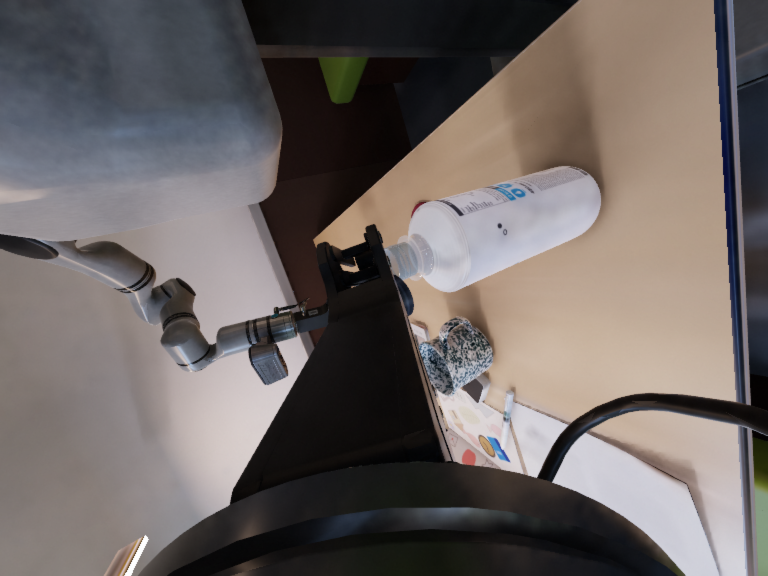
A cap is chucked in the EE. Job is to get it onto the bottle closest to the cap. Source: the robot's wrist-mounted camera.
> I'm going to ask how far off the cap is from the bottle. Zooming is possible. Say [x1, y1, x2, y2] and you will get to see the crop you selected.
[340, 230, 470, 360]
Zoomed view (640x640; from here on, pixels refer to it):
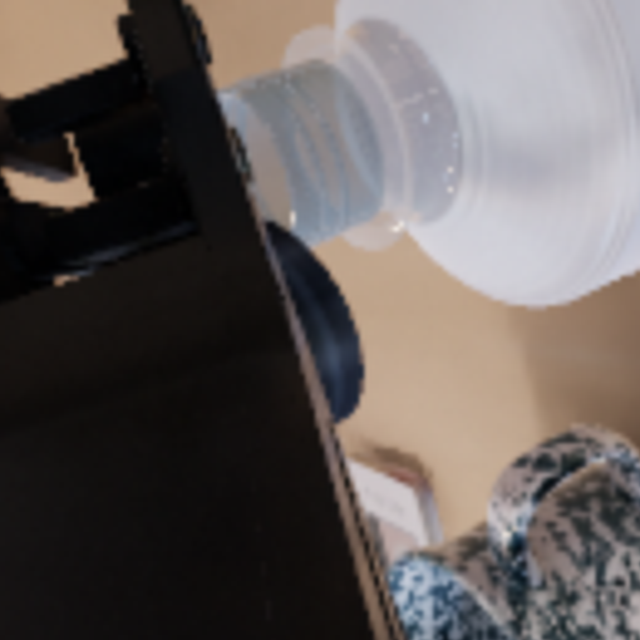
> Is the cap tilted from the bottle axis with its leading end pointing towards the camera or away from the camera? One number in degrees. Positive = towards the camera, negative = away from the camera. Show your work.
Leading end at (285, 320)
10 mm back along its center line: (227, 352)
If it were straight, that would be at (220, 347)
The difference has a component of 3.9 px towards the camera
At about 2.81 px/mm, that's 3.9 / 2.81 = 1.4 mm
Its back end leans asin(1.4 / 10) = 8° that way, so its leading end points away from the camera
Answer: -8
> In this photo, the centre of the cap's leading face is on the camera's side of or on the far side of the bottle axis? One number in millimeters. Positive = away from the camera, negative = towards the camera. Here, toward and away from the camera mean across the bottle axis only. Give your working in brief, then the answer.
Leading end at (285, 320), bottle at (245, 175)
Gap along the axis ≈ 4.4 mm
Pushed straight on, it lands at (312, 309)
Its miss has a component of 14.9 px towards the camera
Scale that way ≈ 3.12 px/mm
Offset = 14.9 / 3.12 = 4.8 mm
Answer: -4.8
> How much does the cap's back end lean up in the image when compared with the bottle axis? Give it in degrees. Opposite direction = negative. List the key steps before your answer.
Leading end at (285, 320)
10 mm back along its center line: (227, 352)
If it were straight, that would be at (220, 347)
The difference has a component of 6.6 px down in the image
At about 7.68 px/mm, that's 6.6 / 7.68 = 0.9 mm
Its back end leans asin(0.9 / 10) = 5° that way, so its leading end points up in the image
Answer: -5
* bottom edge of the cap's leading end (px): (333, 424)
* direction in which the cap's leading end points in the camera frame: [0.77, -0.40, 0.49]
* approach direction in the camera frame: [0.86, -0.34, 0.37]
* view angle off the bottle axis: 65 degrees
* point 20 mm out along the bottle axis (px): (115, 221)
